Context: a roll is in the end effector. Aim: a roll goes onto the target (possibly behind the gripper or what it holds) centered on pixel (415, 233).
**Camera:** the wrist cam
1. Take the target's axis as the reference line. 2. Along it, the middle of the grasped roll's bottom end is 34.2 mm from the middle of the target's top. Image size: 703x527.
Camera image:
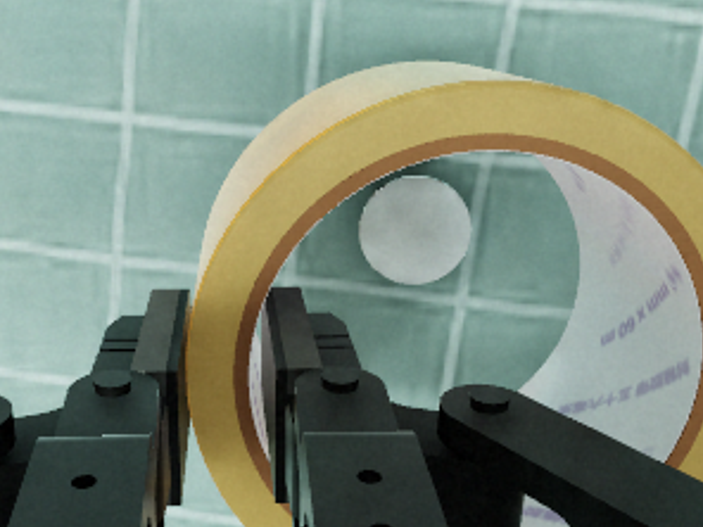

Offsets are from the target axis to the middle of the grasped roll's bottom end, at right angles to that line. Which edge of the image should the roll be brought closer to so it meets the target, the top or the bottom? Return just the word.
top

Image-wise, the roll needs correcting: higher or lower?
Higher
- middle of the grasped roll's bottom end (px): [412, 280]
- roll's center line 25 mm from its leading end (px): [436, 317]
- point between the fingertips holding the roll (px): [227, 354]
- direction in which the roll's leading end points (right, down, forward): [0.00, -0.29, 0.96]
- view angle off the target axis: 14°
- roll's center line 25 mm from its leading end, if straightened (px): [424, 316]
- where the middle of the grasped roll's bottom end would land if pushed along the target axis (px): [401, 242]
